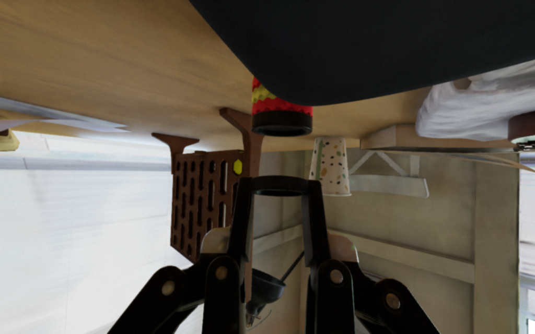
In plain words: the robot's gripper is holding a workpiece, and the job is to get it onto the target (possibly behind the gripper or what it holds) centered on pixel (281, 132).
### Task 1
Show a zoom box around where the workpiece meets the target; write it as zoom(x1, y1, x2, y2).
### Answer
zoom(210, 110, 330, 230)
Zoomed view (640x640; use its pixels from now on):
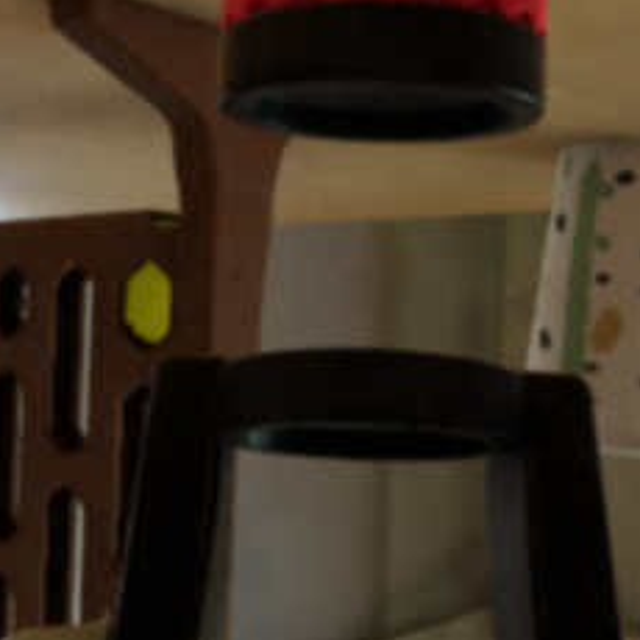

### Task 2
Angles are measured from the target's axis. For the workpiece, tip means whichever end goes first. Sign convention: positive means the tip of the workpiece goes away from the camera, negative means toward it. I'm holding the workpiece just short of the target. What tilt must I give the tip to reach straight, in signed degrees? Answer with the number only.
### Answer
-14

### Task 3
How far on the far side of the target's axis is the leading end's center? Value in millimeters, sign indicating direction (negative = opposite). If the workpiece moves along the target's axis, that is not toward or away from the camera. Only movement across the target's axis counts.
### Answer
+1.5
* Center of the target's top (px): [379, 116]
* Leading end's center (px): [367, 380]
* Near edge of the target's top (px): [380, 78]
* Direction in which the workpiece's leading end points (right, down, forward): [0.04, -0.97, 0.25]
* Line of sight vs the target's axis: 79°
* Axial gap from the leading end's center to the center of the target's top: 26.2 mm
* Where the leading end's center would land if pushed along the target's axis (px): [376, 119]
